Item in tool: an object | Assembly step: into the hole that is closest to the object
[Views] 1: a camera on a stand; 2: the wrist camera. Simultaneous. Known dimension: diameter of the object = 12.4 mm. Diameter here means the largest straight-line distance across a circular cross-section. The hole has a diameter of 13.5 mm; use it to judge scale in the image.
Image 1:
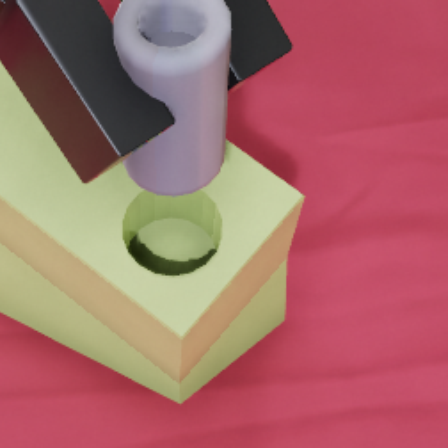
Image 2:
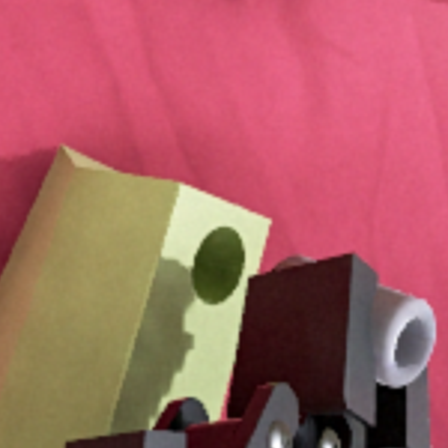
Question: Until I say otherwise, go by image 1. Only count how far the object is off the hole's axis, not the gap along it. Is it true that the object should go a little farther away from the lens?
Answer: No
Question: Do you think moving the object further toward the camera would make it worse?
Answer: No
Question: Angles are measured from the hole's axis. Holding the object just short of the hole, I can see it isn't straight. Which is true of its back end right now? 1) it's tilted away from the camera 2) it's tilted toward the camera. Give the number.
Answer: 1
